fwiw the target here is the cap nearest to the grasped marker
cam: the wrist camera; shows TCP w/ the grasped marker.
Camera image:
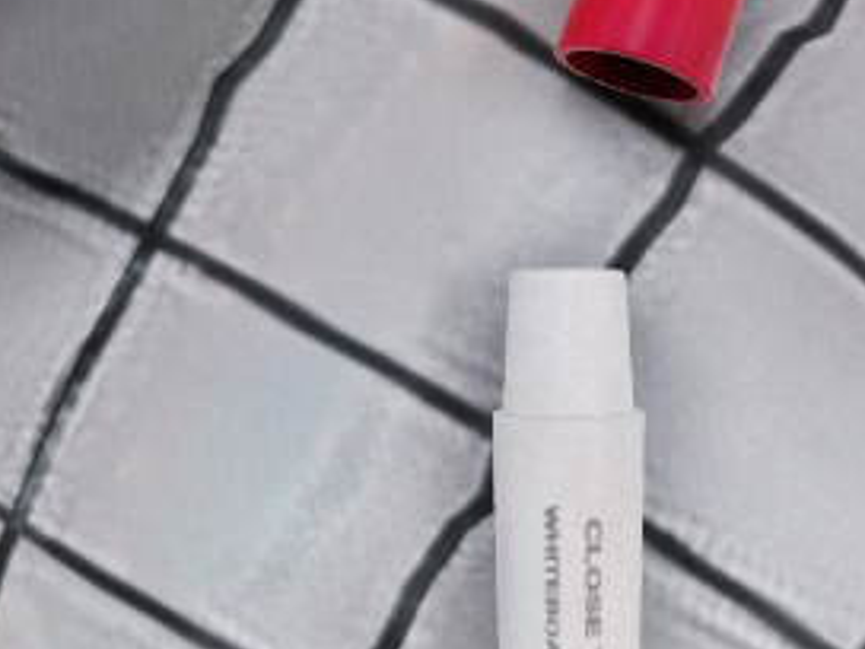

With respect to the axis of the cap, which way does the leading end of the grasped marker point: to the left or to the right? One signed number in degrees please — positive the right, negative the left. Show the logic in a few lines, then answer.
Leading end at (567, 270)
30 mm back along its center line: (569, 564)
If it were straight, that would be at (483, 553)
The difference has a component of 85.0 px to the right
At about 9.71 px/mm, that's 85.0 / 9.71 = 8.8 mm
Its tail end leans asin(8.8 / 30) = 17° that way, so its leading end points to the left
Answer: -17
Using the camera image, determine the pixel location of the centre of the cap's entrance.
(631, 75)
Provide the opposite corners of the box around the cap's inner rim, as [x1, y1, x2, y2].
[565, 50, 698, 100]
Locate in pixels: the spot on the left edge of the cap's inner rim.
(565, 56)
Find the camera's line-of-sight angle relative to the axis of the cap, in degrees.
76°
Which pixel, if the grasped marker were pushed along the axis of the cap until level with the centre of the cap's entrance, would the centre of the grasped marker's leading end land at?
(630, 74)
